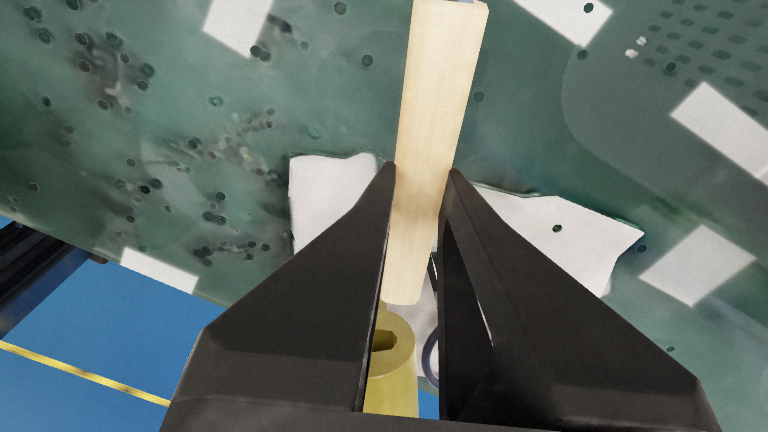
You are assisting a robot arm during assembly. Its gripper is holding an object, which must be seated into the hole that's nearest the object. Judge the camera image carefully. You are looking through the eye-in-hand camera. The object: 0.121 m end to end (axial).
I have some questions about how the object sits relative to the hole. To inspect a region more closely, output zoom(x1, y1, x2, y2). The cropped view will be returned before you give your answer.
zoom(290, 160, 540, 410)
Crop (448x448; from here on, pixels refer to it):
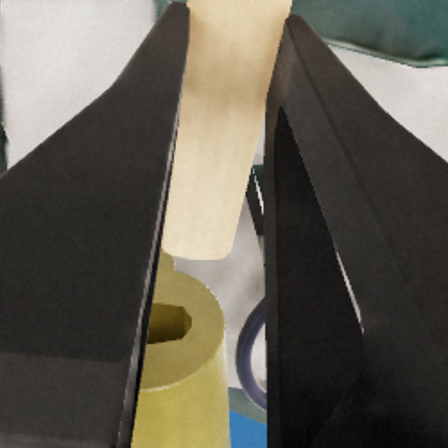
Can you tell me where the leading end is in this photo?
x=194, y=249
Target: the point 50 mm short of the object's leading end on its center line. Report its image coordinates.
x=226, y=70
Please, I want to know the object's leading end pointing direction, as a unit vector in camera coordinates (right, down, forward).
[-0.08, 0.72, 0.69]
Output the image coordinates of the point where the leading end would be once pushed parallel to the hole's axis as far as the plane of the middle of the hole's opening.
x=200, y=328
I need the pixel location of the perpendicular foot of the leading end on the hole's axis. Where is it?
x=137, y=244
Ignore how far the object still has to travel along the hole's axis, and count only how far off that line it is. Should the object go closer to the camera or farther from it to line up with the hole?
Farther
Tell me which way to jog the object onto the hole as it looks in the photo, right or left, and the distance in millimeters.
Left, 11.9 millimeters
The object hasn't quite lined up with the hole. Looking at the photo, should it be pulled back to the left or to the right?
It should be pulled back to the left.
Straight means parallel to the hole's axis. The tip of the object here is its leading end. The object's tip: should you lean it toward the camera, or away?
toward
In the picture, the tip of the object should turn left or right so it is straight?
right
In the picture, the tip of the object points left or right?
left
